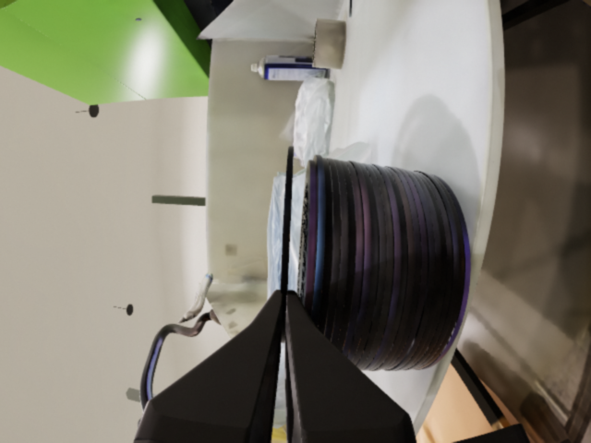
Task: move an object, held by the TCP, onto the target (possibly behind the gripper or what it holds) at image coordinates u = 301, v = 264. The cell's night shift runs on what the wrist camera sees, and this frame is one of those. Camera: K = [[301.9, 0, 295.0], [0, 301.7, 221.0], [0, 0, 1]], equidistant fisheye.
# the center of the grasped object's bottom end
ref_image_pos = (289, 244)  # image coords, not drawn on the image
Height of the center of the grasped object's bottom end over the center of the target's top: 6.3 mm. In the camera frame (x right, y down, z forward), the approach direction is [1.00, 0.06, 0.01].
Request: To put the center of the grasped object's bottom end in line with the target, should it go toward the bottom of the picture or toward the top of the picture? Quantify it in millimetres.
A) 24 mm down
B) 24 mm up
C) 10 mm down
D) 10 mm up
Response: C
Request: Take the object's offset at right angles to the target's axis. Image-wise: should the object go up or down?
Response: Down
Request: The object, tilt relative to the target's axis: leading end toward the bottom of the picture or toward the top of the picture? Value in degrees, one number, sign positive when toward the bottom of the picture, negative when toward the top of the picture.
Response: -1.1
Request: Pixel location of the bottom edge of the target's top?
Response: (294, 363)
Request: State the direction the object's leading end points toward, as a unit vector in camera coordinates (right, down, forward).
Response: [1.00, 0.04, 0.01]
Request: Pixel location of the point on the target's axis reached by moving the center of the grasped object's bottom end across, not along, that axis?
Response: (288, 263)
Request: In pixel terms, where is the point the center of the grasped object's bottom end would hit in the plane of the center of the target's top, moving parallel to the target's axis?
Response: (301, 245)
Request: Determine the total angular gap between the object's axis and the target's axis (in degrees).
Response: 1.1
